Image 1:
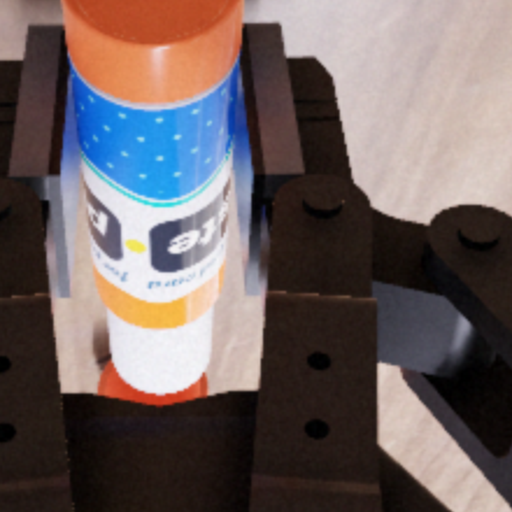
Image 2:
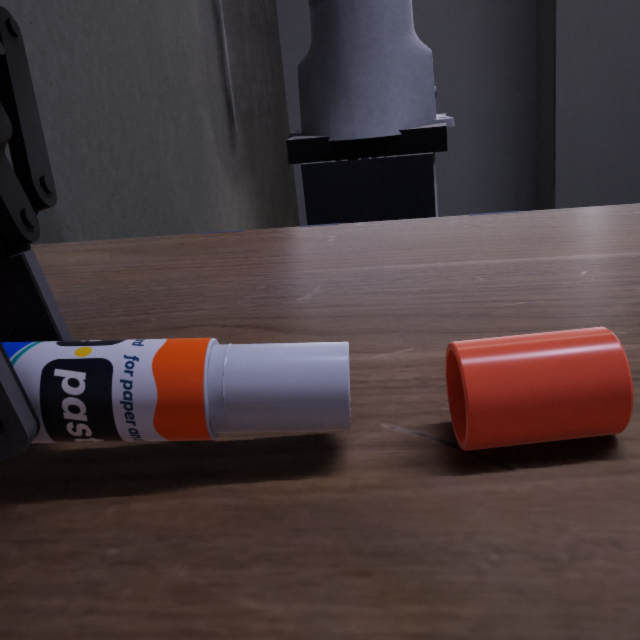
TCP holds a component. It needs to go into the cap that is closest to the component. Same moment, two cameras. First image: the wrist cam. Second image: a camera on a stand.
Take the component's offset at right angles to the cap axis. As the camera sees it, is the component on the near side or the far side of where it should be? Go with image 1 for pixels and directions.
the near side
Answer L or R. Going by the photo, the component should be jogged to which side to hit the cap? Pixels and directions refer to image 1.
L
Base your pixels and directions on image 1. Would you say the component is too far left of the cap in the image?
No
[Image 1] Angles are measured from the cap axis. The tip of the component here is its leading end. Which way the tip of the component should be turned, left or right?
It should be turned to the right.
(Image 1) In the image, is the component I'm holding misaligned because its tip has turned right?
No
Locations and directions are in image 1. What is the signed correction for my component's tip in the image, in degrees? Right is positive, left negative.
3°
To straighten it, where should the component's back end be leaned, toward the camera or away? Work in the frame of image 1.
It should be leaned away from the camera.
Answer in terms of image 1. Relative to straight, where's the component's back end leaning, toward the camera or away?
It's leaning toward the camera.
